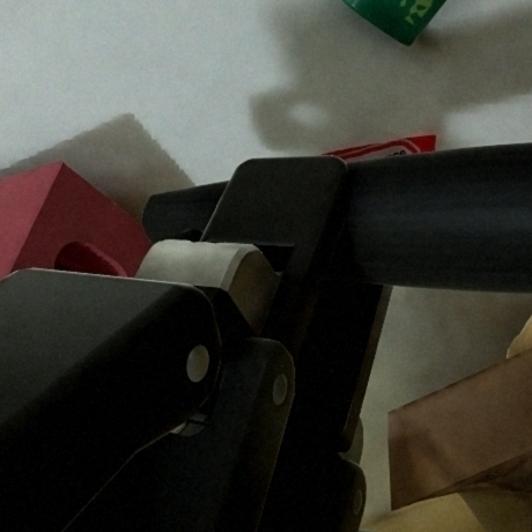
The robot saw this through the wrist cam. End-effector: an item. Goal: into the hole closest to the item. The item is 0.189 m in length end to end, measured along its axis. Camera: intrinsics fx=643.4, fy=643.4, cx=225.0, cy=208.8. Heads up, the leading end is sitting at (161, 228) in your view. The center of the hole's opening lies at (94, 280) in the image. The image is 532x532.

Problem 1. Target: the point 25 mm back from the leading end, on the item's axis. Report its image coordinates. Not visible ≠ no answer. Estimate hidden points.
(259, 226)

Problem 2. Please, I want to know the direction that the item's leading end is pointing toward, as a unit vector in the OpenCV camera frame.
[-0.85, 0.03, 0.53]

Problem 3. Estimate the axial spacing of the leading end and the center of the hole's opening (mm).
27.3

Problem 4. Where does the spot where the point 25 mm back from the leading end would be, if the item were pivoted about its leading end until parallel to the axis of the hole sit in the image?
(249, 213)

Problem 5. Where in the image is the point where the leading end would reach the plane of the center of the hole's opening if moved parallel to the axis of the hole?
(84, 241)

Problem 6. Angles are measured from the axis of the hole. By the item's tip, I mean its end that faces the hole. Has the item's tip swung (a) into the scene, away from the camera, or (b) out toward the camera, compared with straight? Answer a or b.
b

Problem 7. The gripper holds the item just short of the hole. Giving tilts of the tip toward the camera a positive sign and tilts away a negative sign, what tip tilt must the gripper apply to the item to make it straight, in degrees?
-7°

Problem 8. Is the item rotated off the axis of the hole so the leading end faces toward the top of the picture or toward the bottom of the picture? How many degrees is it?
6° up

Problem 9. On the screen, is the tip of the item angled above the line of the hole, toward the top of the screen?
Yes

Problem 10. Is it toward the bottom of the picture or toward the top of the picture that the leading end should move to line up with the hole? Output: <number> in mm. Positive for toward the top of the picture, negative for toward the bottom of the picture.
-10.2

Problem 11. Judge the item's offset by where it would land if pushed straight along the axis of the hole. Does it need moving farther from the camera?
Yes.
